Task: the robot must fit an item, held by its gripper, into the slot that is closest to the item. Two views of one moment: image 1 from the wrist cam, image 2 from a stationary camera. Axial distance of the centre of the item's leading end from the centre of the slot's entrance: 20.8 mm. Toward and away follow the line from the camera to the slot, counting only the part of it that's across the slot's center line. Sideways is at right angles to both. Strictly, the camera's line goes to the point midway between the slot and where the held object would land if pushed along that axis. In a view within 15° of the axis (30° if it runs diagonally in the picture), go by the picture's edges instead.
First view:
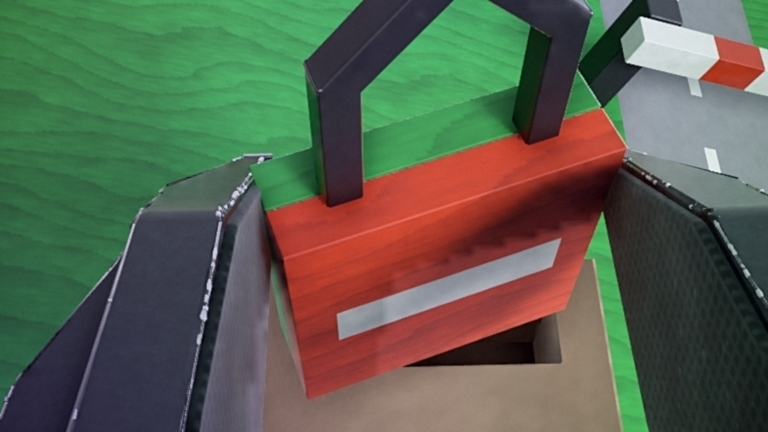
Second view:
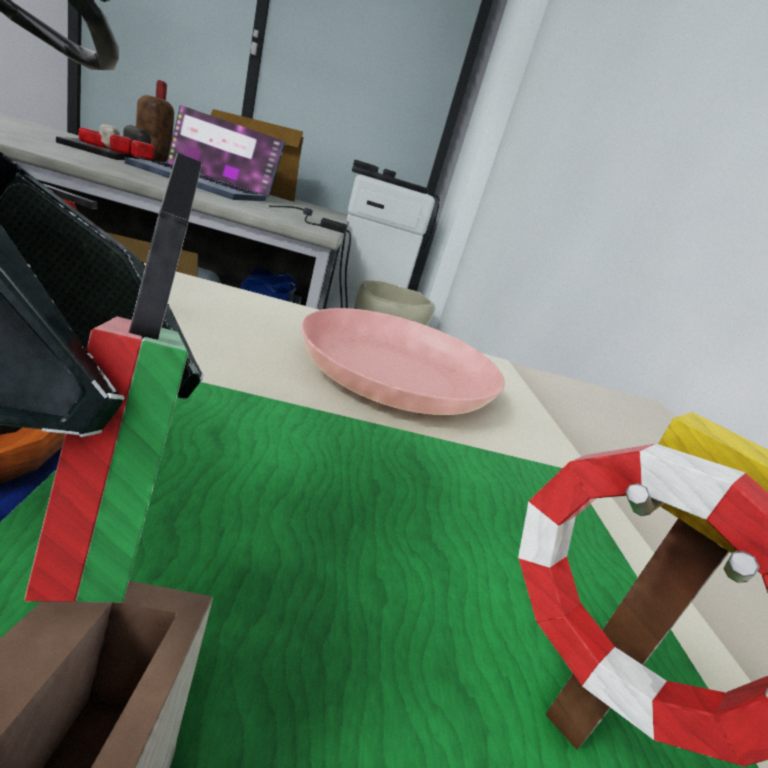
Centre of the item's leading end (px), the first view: (424, 316)
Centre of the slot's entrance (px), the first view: (436, 327)
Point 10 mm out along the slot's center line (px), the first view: (440, 300)
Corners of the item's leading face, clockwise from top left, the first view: (280, 323), (529, 239), (566, 309), (307, 401)
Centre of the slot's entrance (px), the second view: (101, 670)
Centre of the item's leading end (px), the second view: (92, 540)
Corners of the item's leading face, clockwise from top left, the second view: (70, 495), (135, 501), (123, 603), (23, 602)
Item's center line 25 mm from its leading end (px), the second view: (127, 403)
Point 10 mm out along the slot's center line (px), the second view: (114, 616)
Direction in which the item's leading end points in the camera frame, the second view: [-0.27, 0.96, 0.05]
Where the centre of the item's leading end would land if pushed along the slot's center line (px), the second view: (65, 650)
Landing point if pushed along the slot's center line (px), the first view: (418, 372)
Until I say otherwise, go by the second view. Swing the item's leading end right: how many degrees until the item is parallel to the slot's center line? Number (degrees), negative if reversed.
1
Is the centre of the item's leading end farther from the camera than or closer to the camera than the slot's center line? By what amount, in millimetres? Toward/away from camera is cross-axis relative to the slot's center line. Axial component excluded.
5.5 mm farther
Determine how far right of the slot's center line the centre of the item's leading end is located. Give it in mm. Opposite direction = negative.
-6.2
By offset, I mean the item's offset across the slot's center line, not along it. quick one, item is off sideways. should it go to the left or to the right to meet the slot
to the right
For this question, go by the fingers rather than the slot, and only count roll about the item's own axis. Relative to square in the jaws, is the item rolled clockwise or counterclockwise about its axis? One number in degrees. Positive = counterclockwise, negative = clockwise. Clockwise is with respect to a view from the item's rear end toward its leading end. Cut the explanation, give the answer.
19
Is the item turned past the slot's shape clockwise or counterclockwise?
counterclockwise
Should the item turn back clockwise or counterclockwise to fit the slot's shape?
clockwise
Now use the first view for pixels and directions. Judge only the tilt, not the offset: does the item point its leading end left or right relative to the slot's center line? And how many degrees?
0°
